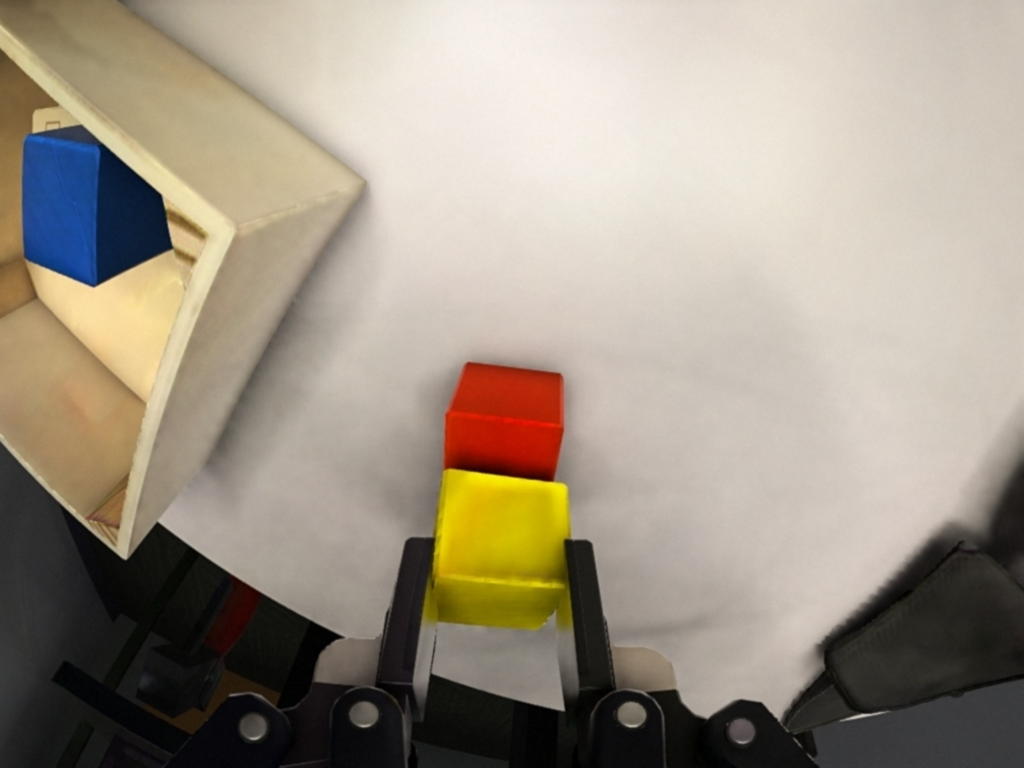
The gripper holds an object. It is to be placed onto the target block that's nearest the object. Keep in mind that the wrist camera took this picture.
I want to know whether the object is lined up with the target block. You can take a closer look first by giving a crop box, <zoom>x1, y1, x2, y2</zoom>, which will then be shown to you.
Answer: <zoom>310, 360, 640, 690</zoom>
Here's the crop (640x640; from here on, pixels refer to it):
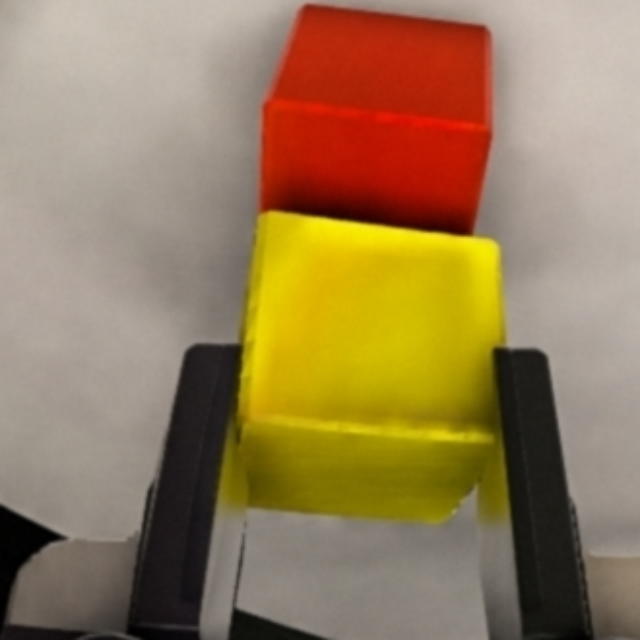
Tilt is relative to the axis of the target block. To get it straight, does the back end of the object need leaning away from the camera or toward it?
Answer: Toward the camera
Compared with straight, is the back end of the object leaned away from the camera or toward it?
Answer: Away from the camera
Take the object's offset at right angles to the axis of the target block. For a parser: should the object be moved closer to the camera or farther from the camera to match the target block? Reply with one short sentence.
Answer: It should be moved closer to the camera.
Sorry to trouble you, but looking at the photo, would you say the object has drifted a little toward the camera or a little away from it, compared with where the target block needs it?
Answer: away
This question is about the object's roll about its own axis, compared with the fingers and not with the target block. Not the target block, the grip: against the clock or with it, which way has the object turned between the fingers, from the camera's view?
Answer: with
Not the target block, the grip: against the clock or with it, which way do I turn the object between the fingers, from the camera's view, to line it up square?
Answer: against
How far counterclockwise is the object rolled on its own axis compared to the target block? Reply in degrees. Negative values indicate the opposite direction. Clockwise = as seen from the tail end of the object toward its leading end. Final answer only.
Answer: -8
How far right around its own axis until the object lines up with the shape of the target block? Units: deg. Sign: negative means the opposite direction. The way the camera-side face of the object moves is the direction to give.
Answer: -8
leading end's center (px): (360,285)
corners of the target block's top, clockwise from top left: (259,99), (495,129), (462,298), (256,271)
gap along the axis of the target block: 6 mm
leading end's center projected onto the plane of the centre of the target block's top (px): (365,258)
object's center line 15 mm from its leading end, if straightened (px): (347,368)
